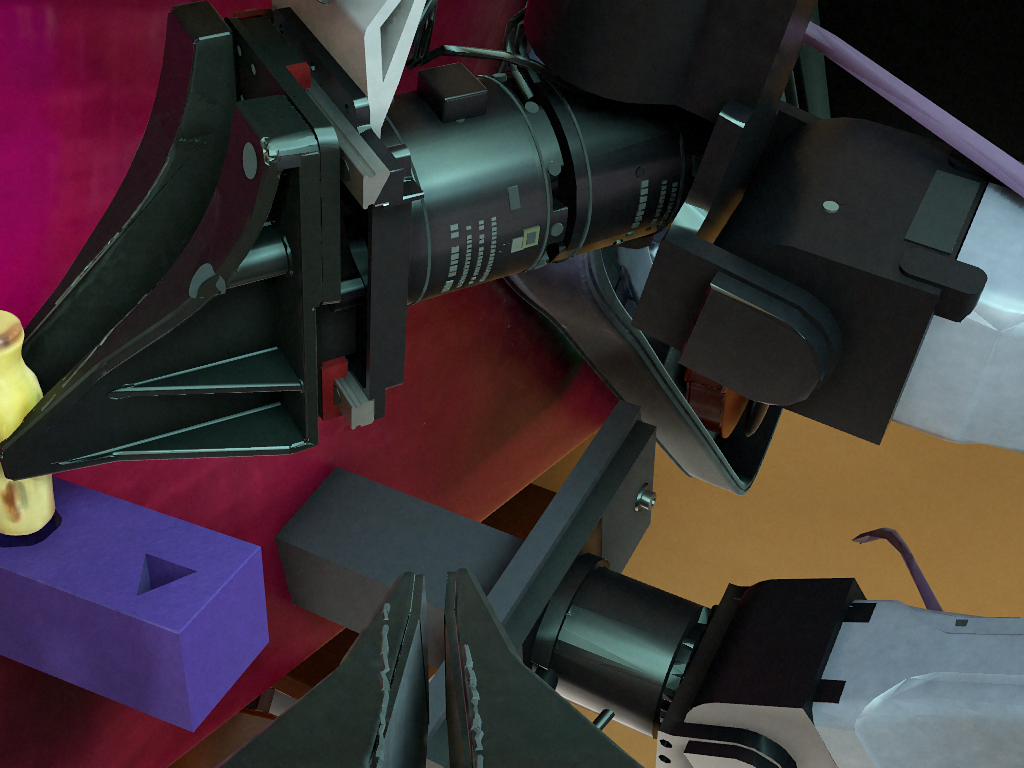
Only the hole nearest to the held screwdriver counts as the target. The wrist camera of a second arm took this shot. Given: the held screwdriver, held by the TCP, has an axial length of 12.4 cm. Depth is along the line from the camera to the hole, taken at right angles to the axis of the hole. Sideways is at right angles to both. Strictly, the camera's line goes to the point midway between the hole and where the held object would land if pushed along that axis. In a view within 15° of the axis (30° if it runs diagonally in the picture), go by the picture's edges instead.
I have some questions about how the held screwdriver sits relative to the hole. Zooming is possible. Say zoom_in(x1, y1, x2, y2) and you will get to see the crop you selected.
zoom_in(0, 390, 270, 660)
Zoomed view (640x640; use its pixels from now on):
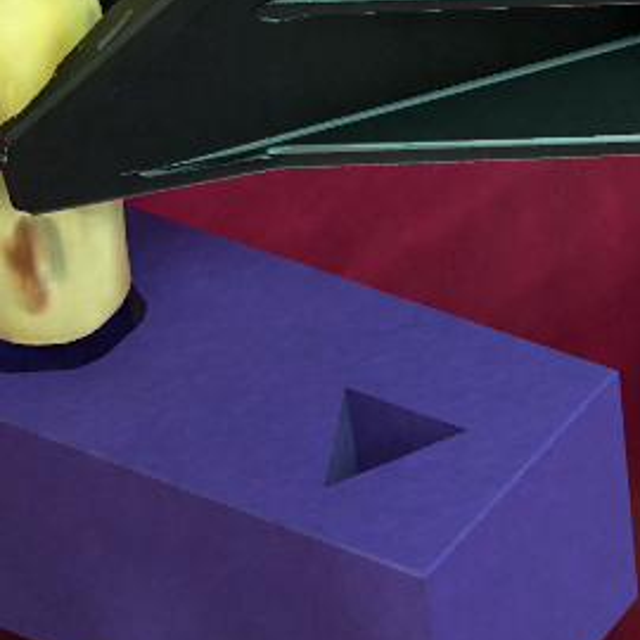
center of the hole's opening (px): (55, 318)
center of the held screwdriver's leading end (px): (52, 297)
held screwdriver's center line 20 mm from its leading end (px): (30, 175)
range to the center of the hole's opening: 36.4 cm
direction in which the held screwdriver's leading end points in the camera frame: [-0.14, 0.77, 0.63]
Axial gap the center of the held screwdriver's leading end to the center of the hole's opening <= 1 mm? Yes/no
no
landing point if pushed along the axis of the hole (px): (62, 341)
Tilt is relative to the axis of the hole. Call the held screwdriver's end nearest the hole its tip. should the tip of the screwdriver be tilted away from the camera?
no
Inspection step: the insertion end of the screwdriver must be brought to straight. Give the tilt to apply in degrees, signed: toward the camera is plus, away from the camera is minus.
8°
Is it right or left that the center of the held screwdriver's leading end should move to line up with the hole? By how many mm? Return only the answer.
0.3 mm left
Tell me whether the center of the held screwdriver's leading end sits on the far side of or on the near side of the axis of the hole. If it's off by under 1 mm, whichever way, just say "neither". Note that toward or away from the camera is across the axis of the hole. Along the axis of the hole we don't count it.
near side
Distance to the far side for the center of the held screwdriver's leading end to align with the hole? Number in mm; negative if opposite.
4.7
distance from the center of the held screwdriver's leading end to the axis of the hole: 4.8 mm
